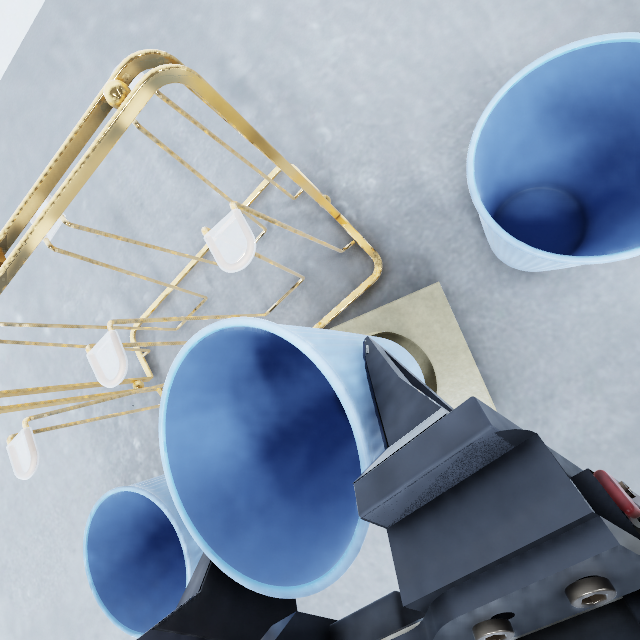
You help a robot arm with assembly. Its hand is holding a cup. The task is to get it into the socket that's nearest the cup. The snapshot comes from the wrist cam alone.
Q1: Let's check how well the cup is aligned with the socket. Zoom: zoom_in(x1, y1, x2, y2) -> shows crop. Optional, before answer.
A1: zoom_in(160, 240, 530, 610)
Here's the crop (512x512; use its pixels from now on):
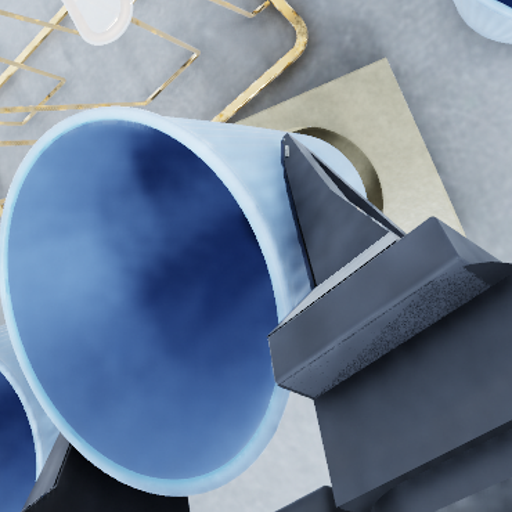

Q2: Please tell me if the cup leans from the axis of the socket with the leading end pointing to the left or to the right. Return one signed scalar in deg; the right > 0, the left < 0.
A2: 9

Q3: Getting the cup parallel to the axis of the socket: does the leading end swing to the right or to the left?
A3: Left

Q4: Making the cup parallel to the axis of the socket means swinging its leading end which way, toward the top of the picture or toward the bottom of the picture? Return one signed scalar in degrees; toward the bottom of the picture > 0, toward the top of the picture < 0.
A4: 4

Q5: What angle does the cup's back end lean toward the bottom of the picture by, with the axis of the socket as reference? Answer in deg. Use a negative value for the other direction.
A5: 4

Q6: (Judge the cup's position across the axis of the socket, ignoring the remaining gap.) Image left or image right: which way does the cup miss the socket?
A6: Image right

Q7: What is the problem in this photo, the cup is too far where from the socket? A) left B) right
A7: B

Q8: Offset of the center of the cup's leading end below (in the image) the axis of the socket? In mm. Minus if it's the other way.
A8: -1.1

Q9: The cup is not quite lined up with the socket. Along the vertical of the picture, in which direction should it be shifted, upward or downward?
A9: Downward
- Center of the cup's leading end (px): [299, 203]
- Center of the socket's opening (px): [307, 198]
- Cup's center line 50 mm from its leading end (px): [239, 233]
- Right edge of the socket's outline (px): [383, 203]
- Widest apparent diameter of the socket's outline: 149 px
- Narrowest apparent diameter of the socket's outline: 140 px
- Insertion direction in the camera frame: [0.37, 0.03, 0.93]
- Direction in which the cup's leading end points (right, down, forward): [0.52, -0.03, 0.86]

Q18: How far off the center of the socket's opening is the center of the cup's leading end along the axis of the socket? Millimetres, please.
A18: Can't tell exactly when looking along the axis: about 16 to 40 mm. A look from the side would help.
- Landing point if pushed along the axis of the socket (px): [309, 196]
